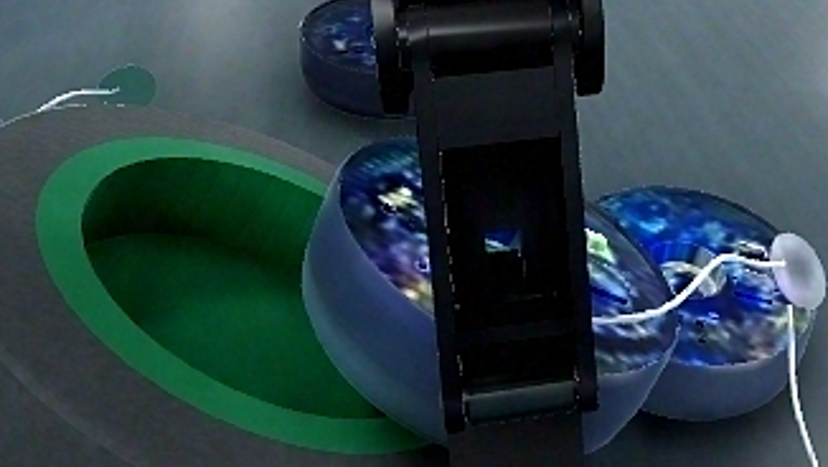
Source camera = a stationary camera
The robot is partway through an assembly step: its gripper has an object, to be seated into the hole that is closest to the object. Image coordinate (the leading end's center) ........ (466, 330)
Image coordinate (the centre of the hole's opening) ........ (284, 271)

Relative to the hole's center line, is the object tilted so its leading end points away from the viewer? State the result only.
yes
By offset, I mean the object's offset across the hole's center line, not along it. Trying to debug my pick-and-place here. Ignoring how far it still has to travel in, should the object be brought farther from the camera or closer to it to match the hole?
Closer
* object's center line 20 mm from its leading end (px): (512, 239)
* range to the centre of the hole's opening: 16.9 cm
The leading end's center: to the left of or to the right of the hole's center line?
right
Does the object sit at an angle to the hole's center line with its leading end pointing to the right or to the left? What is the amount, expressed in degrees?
right, 5°
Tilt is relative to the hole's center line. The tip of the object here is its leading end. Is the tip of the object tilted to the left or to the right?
The tip is tilted to the right.
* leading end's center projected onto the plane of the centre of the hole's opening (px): (454, 349)
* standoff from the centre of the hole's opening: 4 mm
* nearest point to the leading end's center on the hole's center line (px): (296, 250)
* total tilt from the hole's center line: 9°
